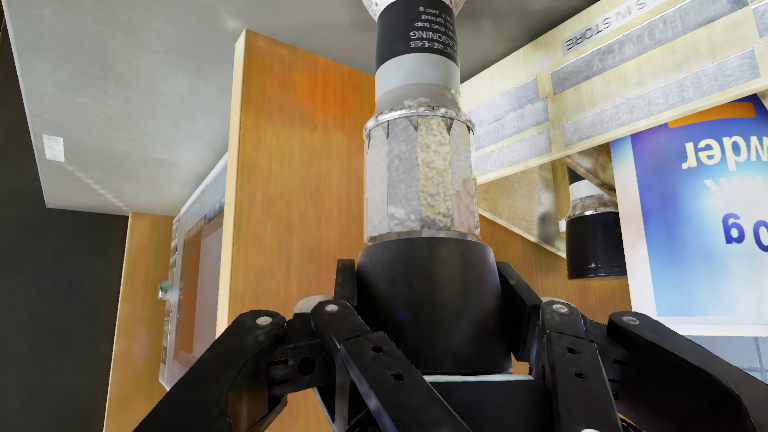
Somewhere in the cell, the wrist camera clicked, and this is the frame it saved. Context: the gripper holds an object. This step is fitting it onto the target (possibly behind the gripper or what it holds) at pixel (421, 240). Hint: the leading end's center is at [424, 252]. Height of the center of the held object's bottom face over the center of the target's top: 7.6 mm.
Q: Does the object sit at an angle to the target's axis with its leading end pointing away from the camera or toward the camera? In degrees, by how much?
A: 4.1° away
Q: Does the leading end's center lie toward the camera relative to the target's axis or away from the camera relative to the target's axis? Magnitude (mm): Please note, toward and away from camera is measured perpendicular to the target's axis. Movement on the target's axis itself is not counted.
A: Unclear from this view: somewhere between 26.0 mm toward and 14.0 mm toward. I'd look again from closer, or from another side.
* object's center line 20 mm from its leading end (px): [426, 304]
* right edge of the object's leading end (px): [491, 250]
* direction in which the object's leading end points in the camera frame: [-0.01, -0.96, 0.29]
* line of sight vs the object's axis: 77.9°
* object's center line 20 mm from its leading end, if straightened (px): [426, 305]
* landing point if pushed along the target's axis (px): [423, 233]
